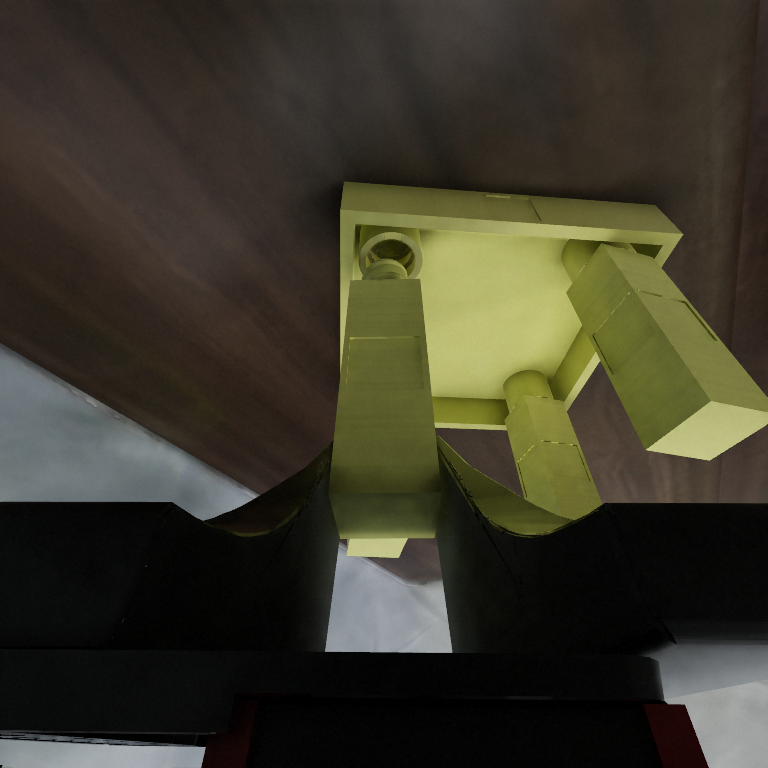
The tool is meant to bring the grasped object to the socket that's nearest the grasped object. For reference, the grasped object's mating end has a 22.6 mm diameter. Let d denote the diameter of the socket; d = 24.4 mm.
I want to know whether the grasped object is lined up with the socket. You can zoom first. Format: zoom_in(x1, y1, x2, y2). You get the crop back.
zoom_in(280, 220, 490, 430)
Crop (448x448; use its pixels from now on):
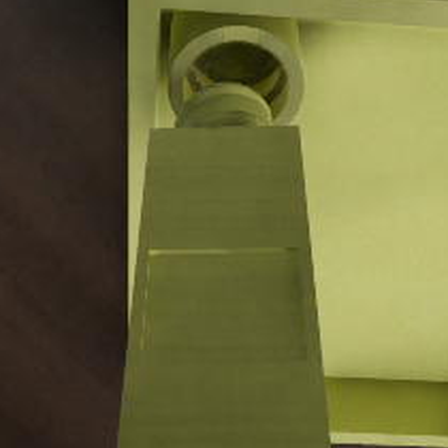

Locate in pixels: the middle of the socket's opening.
(236, 90)

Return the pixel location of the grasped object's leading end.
(226, 119)

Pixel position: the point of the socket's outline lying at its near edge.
(234, 40)

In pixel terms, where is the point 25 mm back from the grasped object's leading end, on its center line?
(226, 186)

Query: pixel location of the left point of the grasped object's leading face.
(181, 120)

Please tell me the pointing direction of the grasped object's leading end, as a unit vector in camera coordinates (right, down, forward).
[0.00, -0.74, 0.68]

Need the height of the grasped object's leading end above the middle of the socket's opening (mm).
7.8

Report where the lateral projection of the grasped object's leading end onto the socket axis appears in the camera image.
(236, 109)

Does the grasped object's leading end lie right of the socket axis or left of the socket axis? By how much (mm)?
2.4 mm left

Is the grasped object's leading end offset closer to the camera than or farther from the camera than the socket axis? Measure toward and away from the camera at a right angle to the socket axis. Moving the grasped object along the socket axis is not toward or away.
farther

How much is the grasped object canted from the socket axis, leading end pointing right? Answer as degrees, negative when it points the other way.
1

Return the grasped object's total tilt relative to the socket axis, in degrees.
1
